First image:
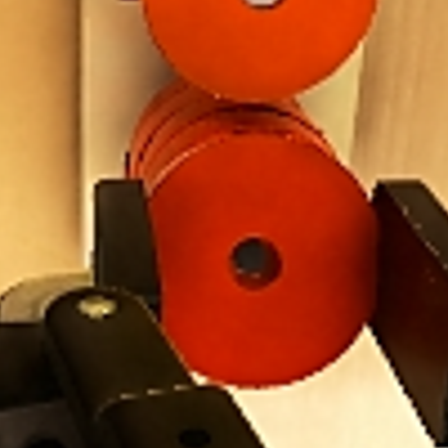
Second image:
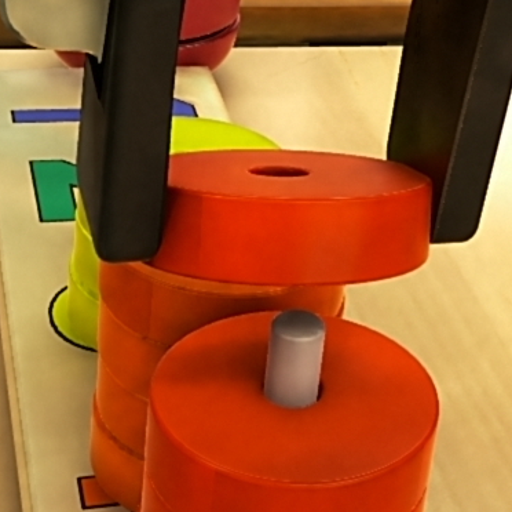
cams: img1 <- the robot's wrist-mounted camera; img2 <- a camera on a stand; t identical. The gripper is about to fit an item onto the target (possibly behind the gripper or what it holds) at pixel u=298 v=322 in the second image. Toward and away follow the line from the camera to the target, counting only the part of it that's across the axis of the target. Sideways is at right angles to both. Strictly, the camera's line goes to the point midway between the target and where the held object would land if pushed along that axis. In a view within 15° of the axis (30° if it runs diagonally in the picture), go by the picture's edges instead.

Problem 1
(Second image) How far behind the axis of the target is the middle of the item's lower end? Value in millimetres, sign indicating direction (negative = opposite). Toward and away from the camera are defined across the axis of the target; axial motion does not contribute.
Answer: 2

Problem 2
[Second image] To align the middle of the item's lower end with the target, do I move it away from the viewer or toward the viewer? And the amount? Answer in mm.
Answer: toward, 2 mm

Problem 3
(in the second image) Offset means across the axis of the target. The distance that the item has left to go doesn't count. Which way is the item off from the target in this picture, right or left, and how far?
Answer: Left, 3 mm

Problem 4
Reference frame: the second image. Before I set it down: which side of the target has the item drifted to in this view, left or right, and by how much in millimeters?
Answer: Left, 3 millimeters

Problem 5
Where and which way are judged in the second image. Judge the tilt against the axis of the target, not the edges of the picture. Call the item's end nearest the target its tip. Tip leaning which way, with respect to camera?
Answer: Toward the camera.

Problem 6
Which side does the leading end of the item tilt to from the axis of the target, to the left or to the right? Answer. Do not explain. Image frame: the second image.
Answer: right

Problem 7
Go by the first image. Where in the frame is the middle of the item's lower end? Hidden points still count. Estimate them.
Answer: (246, 257)

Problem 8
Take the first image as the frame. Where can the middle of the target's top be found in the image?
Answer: (252, 256)

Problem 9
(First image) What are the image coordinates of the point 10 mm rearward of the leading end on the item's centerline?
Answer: (259, 262)

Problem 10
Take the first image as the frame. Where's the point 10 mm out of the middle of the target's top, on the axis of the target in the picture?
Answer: (261, 282)

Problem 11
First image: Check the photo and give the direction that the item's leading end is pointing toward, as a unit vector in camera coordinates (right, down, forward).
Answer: [-0.06, -0.10, 0.99]

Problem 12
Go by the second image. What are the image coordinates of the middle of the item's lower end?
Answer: (280, 252)

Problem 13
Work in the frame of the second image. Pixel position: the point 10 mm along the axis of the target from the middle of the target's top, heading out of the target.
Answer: (306, 253)

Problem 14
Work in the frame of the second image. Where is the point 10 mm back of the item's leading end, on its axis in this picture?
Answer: (284, 173)

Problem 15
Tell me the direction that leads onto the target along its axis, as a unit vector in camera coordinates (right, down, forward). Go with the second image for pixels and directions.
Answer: [-0.14, 0.92, 0.36]

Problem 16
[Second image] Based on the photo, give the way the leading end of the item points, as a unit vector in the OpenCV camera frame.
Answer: [-0.06, 1.00, 0.06]

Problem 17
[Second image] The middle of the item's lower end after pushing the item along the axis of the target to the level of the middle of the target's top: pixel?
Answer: (274, 309)

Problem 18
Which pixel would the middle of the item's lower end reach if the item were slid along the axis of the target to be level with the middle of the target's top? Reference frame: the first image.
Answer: (239, 237)
